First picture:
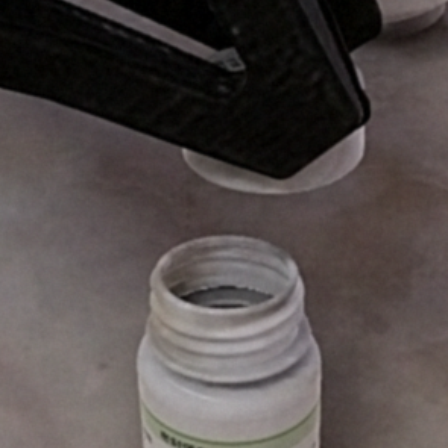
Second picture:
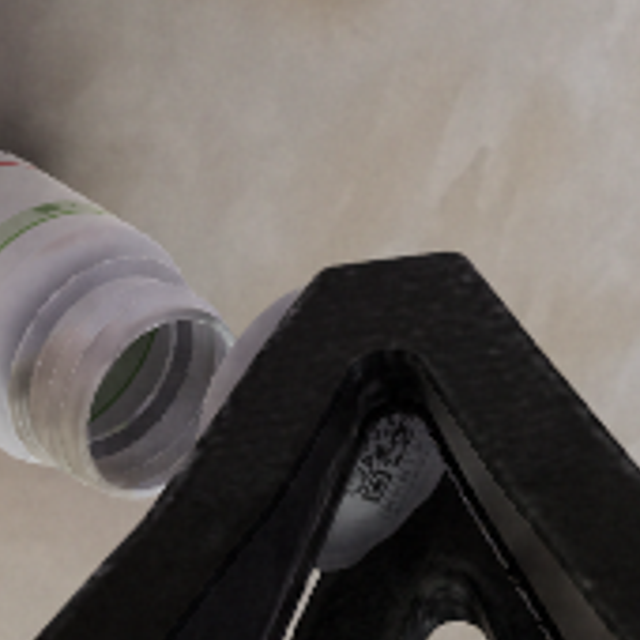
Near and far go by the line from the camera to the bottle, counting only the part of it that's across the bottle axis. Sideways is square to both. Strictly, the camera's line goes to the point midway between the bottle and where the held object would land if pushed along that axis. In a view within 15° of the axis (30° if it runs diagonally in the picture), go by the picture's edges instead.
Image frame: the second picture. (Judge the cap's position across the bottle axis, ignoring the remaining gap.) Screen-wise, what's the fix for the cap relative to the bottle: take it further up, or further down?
Take it further down on the screen.

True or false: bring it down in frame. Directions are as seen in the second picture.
True

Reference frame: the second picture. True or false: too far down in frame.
False

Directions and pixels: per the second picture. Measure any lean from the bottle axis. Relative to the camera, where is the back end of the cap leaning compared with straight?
Away from the camera
